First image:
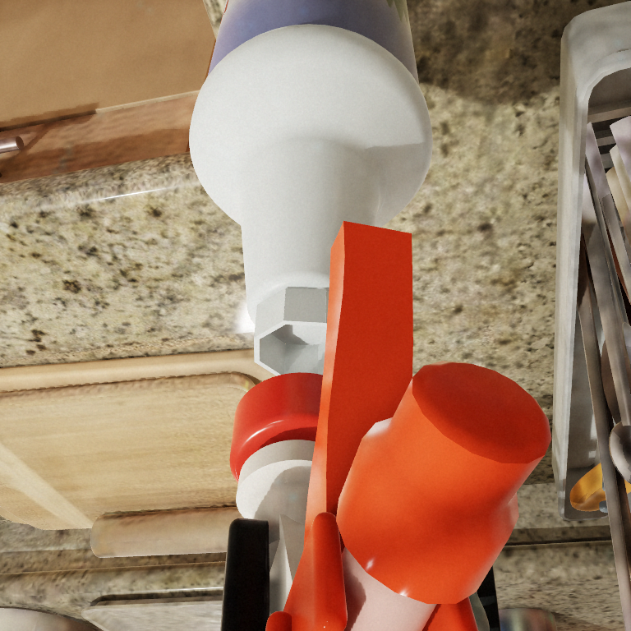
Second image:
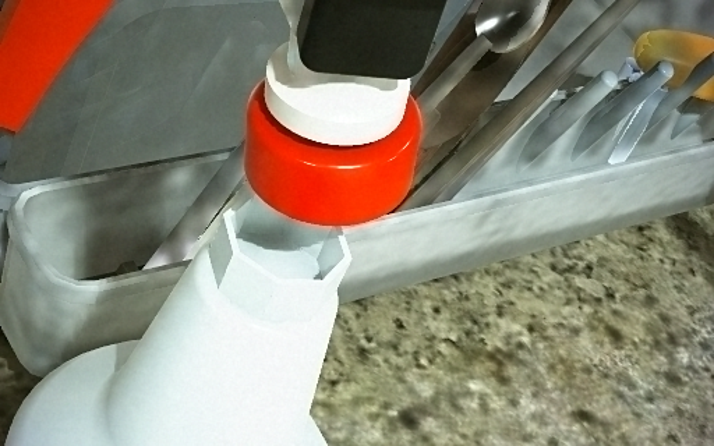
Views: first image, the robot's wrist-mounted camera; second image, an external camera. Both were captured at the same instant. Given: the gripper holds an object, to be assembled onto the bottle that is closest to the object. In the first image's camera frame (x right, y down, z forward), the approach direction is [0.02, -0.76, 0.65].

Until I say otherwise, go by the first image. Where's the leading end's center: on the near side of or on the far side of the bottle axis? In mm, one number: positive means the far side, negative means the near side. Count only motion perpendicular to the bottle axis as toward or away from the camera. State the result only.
+2.0

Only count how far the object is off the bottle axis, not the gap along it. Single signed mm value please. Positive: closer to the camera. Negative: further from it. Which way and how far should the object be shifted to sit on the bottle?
2.0

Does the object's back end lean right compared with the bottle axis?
Yes

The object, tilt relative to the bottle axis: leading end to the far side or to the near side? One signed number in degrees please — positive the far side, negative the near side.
+14

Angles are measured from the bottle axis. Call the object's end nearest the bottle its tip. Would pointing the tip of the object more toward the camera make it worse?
No
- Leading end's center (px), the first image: [301, 422]
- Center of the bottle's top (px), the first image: [302, 352]
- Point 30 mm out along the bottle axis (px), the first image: [298, 454]
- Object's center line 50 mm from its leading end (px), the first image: [302, 617]
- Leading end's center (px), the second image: [328, 165]
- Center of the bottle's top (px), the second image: [287, 236]
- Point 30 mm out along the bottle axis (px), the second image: [336, 129]
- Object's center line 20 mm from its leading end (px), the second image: [338, 86]
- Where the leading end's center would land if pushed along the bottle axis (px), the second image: [296, 235]
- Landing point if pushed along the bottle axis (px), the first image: [303, 357]
